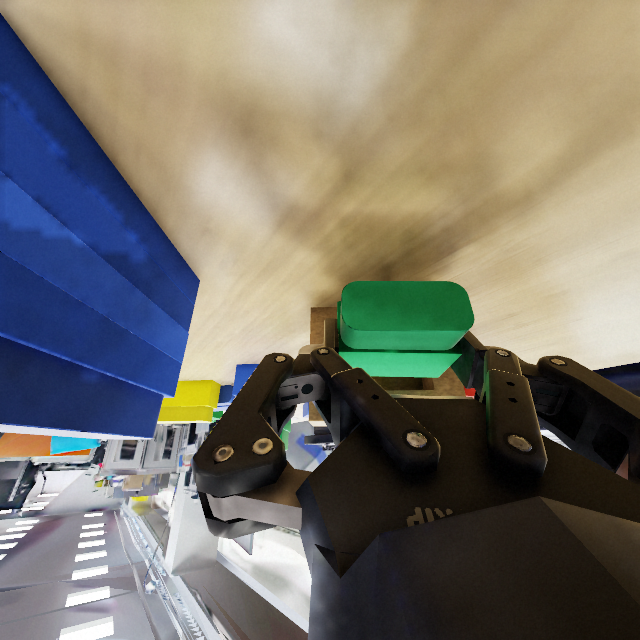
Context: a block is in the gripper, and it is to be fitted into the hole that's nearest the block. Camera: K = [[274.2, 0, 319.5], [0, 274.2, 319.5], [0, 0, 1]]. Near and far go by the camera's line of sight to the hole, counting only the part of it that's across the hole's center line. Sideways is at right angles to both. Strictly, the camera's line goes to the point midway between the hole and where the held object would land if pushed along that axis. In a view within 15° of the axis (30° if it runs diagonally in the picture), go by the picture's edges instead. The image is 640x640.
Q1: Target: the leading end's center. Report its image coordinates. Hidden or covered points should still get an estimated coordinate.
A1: (385, 353)
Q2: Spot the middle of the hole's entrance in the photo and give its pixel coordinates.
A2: (382, 366)
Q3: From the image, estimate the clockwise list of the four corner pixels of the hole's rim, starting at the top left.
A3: (334, 345), (426, 343), (434, 390), (335, 391)
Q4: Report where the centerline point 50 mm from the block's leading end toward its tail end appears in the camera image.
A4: (401, 313)
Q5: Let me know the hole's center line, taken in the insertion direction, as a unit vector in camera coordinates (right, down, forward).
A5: [0.06, 0.44, 0.90]
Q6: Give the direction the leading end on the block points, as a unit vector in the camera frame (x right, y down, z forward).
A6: [0.04, 0.50, 0.87]
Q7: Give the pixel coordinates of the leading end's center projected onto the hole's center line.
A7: (385, 359)
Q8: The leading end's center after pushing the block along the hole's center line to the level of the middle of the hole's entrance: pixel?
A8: (382, 360)
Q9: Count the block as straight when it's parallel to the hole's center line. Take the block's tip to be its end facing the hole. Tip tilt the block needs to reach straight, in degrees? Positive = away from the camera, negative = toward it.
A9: +4°
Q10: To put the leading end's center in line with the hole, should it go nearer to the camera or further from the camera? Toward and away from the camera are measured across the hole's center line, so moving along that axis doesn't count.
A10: Nearer
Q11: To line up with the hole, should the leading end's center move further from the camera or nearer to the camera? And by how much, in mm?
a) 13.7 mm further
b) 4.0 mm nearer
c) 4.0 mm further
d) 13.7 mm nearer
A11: b
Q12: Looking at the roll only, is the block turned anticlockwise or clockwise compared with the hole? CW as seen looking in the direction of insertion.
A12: Clockwise
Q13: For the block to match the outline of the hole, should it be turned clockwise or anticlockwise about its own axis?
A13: Anticlockwise
